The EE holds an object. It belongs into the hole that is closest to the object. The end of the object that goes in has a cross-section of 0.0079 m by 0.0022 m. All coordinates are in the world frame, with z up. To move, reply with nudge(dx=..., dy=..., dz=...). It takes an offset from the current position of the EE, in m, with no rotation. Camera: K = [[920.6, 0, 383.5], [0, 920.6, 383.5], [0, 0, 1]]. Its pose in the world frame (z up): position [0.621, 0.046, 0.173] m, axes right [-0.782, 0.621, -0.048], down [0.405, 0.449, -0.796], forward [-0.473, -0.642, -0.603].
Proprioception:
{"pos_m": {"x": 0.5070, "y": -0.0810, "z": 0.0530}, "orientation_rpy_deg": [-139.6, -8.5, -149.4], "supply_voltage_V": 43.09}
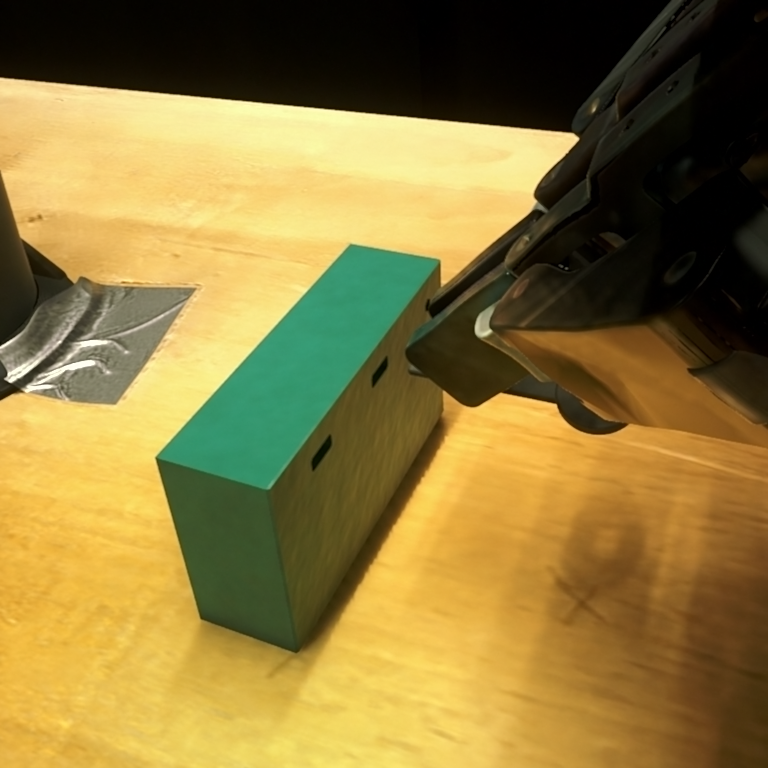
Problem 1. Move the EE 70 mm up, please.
nudge(dx=0.0000, dy=0.0000, dz=0.0700)
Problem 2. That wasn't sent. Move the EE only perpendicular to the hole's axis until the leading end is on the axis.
nudge(dx=0.0032, dy=0.0017, dz=-0.0030)
